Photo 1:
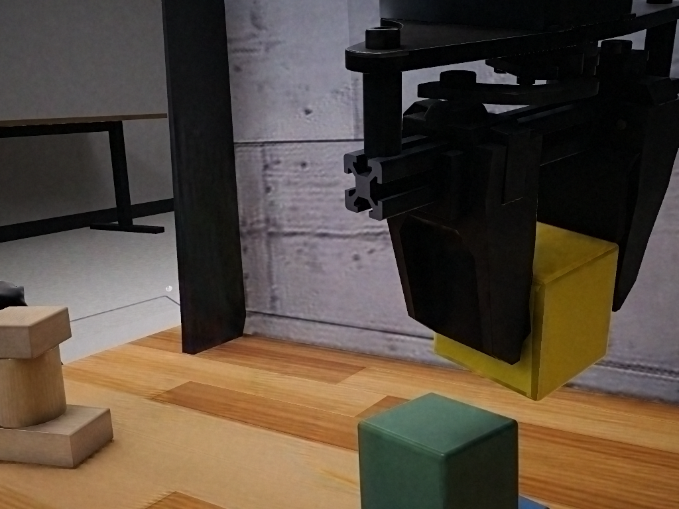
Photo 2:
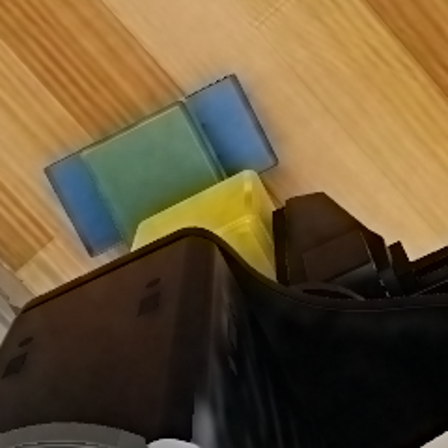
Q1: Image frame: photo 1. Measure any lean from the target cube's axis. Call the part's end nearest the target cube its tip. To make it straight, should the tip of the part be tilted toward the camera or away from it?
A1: The tip should be tilted 12° toward the camera.
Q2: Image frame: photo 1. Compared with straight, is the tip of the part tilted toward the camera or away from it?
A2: The tip is tilted 12° away from the camera.
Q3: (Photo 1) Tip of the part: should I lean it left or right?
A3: Right.
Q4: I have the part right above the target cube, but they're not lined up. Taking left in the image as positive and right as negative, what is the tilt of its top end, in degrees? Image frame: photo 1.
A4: -3°
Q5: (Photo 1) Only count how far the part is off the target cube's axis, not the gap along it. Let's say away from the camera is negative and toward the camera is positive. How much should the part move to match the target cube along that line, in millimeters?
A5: -6.1 mm
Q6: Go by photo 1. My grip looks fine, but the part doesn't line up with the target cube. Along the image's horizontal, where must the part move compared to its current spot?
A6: To the left of it.
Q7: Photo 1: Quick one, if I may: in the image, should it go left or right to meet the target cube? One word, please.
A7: left
